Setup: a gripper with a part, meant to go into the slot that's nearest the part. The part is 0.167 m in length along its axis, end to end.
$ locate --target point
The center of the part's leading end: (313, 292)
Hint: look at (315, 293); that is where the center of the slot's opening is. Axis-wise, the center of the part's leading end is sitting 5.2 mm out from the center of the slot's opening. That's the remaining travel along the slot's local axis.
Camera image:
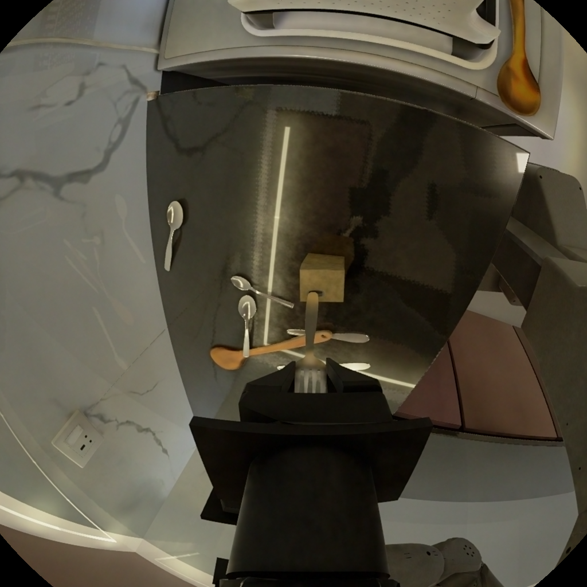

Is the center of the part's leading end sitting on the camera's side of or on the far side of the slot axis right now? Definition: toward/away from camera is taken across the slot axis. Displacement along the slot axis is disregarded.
Camera's side

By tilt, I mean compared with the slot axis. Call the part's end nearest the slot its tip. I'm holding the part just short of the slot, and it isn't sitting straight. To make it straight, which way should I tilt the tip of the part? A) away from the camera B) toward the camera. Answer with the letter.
A

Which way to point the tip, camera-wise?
Away from the camera.
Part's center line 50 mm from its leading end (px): (312, 316)
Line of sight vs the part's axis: 29.9°
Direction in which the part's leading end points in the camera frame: [0.08, -0.50, 0.86]
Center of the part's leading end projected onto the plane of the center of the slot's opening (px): (313, 291)
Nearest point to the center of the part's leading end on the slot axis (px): (315, 294)
